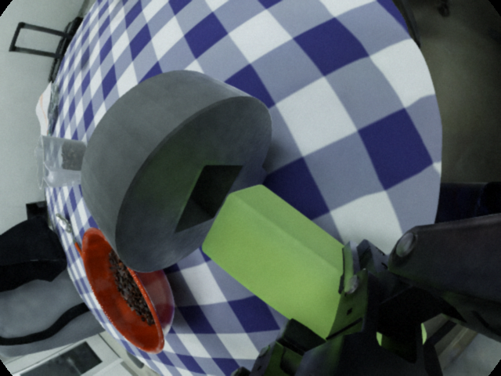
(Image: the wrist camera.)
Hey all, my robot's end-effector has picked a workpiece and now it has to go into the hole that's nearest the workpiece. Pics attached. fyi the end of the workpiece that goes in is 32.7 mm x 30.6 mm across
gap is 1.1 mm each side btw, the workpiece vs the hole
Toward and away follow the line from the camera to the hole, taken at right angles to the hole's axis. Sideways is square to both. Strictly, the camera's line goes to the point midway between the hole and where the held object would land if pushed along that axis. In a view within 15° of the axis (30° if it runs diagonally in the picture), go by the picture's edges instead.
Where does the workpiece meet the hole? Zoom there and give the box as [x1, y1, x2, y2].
[100, 86, 390, 376]
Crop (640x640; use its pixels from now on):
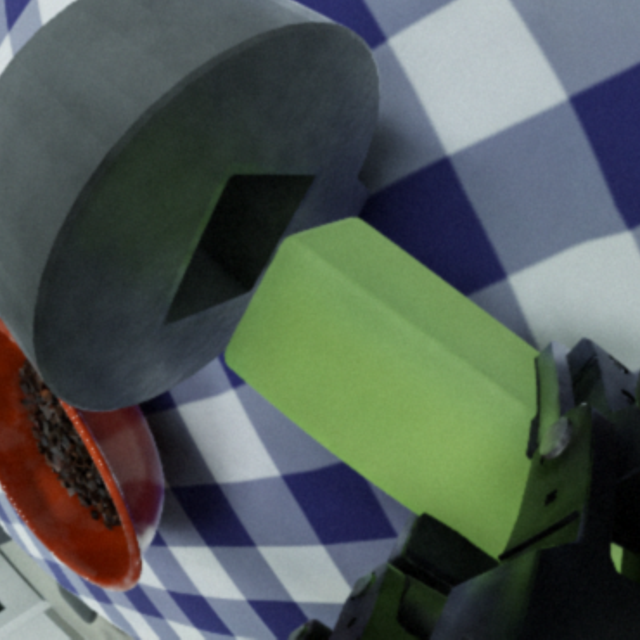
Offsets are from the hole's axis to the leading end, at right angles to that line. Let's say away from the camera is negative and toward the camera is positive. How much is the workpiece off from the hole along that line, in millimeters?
-5.4 mm
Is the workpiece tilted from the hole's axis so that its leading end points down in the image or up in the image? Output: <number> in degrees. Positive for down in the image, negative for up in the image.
0.4
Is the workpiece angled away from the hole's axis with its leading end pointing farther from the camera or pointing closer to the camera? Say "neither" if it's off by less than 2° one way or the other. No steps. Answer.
neither
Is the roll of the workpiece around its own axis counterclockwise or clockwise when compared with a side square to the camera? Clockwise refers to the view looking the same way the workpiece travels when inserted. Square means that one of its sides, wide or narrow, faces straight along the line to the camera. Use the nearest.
counterclockwise
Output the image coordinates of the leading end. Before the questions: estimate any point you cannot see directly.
[286, 279]
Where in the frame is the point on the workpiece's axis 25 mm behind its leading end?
[382, 354]
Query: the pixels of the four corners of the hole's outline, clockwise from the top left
[230, 174], [318, 172], [250, 291], [159, 328]
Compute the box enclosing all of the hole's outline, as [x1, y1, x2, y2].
[159, 172, 318, 328]
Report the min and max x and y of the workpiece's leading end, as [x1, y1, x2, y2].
[217, 211, 349, 355]
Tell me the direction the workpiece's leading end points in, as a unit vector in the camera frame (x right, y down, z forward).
[-0.78, -0.57, 0.26]
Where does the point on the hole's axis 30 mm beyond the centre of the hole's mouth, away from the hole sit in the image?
[358, 339]
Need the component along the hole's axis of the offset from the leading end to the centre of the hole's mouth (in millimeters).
10.3
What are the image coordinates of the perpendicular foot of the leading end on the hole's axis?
[279, 276]
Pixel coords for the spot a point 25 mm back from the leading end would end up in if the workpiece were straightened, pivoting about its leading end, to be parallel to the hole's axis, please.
[381, 355]
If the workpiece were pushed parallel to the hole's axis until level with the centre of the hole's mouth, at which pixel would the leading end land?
[251, 250]
